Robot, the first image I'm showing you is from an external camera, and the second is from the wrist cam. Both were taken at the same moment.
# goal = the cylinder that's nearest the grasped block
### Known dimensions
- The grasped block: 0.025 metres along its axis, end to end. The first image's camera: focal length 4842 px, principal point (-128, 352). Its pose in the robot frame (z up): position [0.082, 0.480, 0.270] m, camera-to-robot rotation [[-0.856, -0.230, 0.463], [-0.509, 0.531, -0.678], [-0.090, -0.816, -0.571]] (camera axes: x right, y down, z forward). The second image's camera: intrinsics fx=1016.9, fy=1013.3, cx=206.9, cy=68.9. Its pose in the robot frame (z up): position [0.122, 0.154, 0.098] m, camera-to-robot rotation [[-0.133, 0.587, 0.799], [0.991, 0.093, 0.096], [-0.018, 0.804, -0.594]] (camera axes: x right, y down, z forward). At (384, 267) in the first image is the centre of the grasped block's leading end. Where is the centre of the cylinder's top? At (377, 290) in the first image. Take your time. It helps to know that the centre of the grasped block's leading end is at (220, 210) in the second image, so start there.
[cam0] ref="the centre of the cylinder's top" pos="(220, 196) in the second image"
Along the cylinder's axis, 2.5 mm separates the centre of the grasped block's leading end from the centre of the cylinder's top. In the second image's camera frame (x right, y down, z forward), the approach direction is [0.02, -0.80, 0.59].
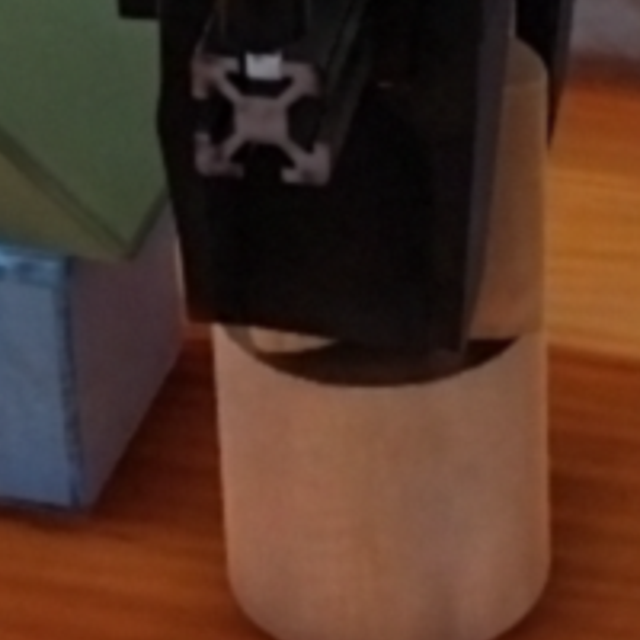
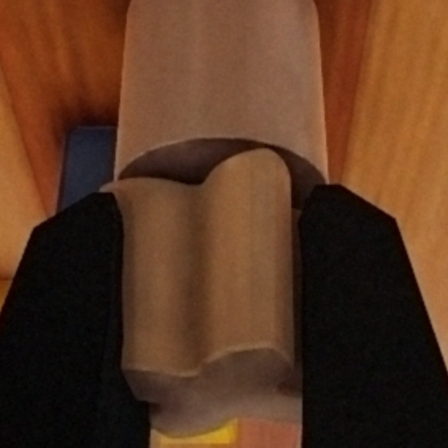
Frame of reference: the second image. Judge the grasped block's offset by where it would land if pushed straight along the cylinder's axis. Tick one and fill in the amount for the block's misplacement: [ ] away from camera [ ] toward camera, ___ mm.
Toward camera, 0.8 mm
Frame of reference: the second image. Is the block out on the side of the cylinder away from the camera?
No
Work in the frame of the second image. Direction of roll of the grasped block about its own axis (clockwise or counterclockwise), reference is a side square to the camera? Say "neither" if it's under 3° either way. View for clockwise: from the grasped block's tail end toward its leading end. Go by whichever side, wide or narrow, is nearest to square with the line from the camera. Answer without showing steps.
Counterclockwise
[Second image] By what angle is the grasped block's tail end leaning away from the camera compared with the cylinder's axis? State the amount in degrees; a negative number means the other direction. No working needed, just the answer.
-1
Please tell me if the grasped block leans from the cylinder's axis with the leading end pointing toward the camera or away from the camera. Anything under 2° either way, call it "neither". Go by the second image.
neither
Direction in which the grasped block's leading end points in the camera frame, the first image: [0.07, 0.82, 0.57]
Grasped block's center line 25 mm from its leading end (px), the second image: (215, 397)
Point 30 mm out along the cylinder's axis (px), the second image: (218, 422)
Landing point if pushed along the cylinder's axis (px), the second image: (220, 193)
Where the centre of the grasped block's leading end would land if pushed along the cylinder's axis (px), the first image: (385, 291)
